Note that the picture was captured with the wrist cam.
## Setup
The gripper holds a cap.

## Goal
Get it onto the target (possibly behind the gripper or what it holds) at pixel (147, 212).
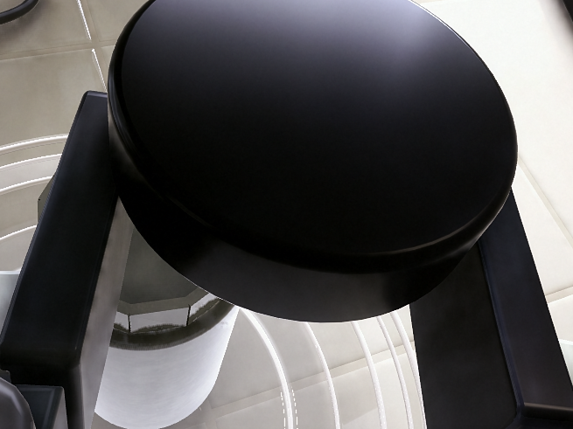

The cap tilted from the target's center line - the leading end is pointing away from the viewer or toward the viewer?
Toward
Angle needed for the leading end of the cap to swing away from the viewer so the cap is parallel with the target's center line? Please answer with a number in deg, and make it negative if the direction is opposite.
5
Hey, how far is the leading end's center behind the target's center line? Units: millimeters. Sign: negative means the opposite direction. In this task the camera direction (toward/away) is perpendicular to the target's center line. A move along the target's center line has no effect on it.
-12
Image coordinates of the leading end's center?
(300, 152)
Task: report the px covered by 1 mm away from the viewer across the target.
4.8
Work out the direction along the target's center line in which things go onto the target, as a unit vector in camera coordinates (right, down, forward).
[-0.18, 0.53, 0.83]
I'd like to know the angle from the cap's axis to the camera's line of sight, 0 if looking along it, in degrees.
42°
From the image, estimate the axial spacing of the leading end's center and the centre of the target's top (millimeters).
42 mm
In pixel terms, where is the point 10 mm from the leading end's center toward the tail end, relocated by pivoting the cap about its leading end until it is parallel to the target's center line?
(318, 100)
